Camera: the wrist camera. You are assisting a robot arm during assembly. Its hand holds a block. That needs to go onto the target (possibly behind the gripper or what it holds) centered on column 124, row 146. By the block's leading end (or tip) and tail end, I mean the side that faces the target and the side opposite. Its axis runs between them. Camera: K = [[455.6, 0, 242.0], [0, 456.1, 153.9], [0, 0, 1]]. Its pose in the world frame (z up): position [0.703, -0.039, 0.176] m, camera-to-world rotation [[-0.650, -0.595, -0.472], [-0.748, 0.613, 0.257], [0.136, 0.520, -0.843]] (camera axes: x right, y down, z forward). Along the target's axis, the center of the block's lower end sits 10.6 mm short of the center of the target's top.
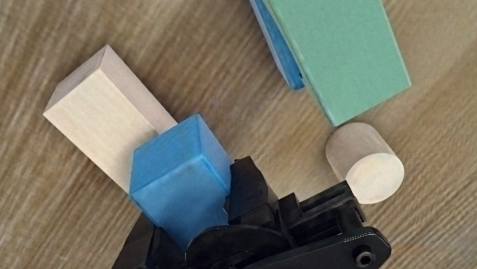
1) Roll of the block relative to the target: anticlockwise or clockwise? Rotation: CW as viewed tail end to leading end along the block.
clockwise
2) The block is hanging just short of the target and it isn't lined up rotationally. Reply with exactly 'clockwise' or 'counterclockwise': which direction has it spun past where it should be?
clockwise
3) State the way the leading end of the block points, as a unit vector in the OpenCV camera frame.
[-0.12, -0.55, 0.83]
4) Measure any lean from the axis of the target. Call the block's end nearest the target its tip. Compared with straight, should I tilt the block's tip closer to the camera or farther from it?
Farther from the camera.
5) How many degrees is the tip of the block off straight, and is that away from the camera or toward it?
2°, toward the camera
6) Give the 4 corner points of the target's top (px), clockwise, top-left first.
(39, 113), (99, 68), (199, 175), (144, 211)
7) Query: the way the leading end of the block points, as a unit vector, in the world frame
[0.01, -0.03, -1.00]
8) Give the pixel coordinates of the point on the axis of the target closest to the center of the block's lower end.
(122, 160)
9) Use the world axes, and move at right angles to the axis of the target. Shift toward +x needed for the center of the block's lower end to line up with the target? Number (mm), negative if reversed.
32.2
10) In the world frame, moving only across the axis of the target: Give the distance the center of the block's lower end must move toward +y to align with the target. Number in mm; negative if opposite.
14.6
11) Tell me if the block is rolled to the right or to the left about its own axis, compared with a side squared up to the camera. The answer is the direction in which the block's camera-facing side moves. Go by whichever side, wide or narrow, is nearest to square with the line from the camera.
left
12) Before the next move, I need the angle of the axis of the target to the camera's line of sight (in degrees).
31
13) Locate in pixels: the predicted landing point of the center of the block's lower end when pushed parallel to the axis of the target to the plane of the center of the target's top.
(205, 171)
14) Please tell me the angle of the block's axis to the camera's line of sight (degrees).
37
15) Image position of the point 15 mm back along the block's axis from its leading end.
(209, 209)
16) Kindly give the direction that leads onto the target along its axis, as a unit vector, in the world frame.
[0.00, 0.00, -1.00]
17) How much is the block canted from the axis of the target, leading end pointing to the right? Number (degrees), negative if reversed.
1
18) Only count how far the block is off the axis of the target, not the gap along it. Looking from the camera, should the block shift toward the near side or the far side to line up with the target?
Near side
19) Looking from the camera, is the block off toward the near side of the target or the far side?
Far side
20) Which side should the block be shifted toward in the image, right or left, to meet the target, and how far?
Left, 33.4 mm
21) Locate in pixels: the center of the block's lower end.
(207, 185)
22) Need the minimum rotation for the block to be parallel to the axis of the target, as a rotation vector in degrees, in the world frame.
[2, 1, 0]
